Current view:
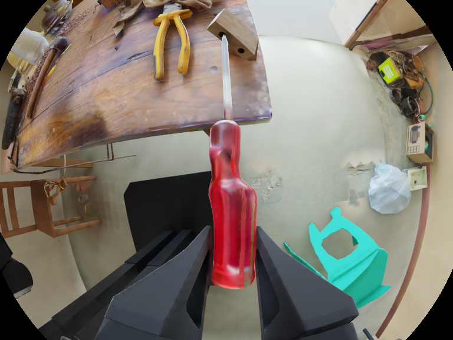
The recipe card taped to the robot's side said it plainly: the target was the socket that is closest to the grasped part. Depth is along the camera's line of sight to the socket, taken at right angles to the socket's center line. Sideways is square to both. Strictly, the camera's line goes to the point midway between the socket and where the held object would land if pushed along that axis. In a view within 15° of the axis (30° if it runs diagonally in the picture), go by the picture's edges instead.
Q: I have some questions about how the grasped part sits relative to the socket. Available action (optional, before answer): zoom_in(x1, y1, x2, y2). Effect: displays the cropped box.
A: zoom_in(180, 0, 280, 100)
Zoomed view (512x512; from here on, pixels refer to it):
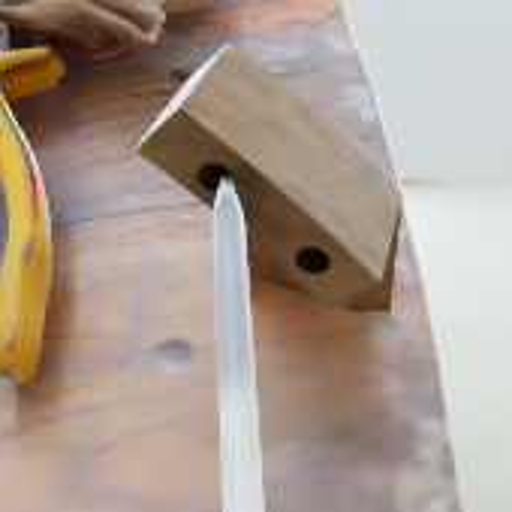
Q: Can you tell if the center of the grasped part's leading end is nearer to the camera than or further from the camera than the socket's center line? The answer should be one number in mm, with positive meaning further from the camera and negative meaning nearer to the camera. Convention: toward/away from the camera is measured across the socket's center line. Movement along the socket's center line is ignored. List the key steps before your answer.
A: Leading end at (225, 180), socket at (214, 177)
Gap along the axis ≈ 1.8 mm
Pushed straight in, it lands at (228, 176)
Its miss has a component of 6.6 px nearer to the camera
Scale that way ≈ 4.26 px/mm
Offset = 6.6 / 4.26 = 1.5 mm
Final answer: -1.5
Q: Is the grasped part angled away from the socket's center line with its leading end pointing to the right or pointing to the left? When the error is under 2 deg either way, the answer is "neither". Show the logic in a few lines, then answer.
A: Leading end at (225, 180)
50 mm back along its center line: (229, 368)
If it were straight, that would be at (142, 339)
The difference has a component of 91.6 px to the right
At about 6.63 px/mm, that's 91.6 / 6.63 = 13.8 mm
Its back end leans asin(13.8 / 50) = 16° that way, so its leading end points to the left
Final answer: left
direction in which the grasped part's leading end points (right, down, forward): [-0.02, -0.99, 0.15]
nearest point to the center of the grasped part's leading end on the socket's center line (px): (212, 181)
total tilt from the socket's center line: 16 deg
